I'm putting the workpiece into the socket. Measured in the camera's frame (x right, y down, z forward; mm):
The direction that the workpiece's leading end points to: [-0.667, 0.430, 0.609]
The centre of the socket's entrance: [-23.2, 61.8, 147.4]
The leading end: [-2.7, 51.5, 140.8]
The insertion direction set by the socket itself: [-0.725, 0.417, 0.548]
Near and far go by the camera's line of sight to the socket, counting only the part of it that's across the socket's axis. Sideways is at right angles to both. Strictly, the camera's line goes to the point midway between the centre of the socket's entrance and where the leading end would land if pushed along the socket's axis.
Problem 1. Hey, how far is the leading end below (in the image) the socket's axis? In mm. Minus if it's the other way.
-1.6
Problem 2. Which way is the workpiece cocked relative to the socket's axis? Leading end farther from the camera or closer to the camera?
Farther
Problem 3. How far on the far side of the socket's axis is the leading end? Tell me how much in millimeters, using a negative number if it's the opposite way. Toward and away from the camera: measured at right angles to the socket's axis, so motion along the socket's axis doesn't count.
6.9
